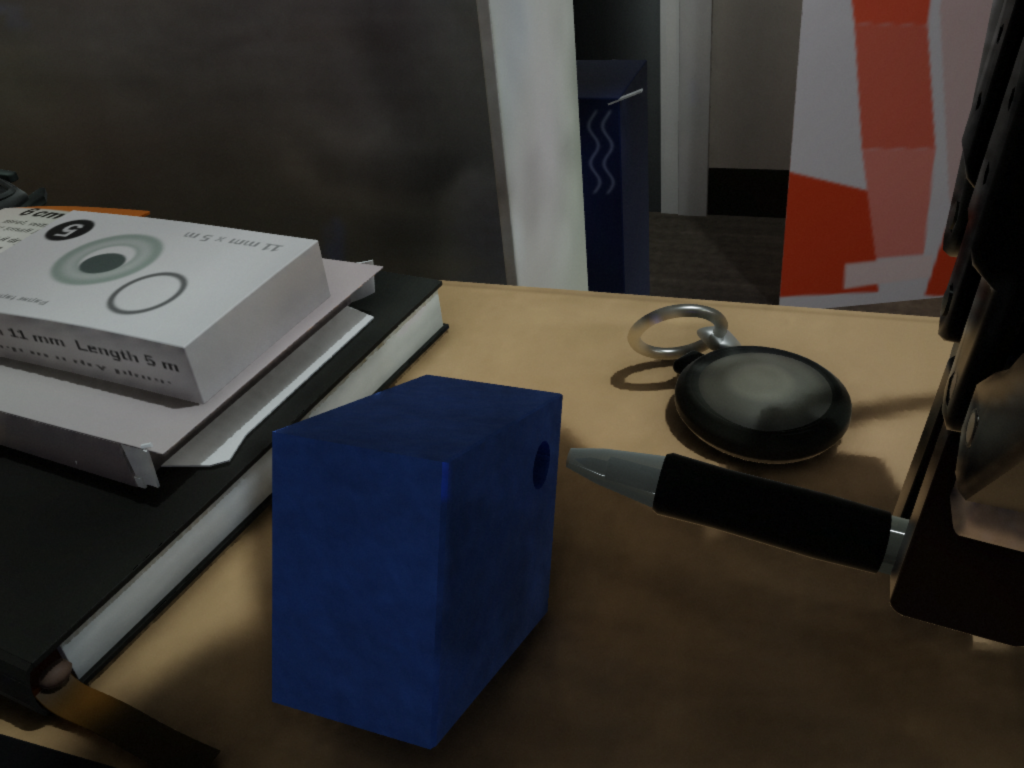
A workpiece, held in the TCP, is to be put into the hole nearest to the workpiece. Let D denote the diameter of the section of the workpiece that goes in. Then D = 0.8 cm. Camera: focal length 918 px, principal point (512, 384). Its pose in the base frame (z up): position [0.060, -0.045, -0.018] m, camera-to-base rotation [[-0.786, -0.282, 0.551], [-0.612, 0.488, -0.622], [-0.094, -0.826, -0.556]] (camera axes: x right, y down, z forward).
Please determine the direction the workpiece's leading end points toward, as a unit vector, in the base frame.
[0.94, 0.31, 0.15]
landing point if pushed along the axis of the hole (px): (555, 455)
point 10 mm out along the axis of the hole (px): (595, 474)
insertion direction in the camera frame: [-0.93, -0.13, 0.35]
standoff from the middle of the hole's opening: 3 mm
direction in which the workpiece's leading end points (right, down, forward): [-0.94, -0.24, 0.24]
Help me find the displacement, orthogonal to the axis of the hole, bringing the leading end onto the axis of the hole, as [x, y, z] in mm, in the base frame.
[-2.0, 6.8, 3.2]
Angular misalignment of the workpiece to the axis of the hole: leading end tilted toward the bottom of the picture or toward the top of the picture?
up
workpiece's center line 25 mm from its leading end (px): (703, 493)
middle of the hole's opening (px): (541, 465)
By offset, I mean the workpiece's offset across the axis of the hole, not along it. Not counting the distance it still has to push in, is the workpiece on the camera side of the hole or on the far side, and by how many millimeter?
On the far side, 7 mm.
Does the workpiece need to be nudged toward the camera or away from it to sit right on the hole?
Toward it
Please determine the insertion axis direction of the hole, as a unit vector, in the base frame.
[0.96, 0.29, 0.00]
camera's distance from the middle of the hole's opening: 16.3 cm
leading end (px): (568, 457)
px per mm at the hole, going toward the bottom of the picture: 5.7
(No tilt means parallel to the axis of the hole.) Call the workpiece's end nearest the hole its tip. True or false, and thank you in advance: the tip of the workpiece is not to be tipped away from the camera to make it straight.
False
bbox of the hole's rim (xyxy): [532, 440, 549, 489]
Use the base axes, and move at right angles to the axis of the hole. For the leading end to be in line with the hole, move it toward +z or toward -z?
+z
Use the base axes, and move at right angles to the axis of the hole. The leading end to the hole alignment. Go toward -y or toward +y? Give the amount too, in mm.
7 mm +y
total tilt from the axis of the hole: 9°
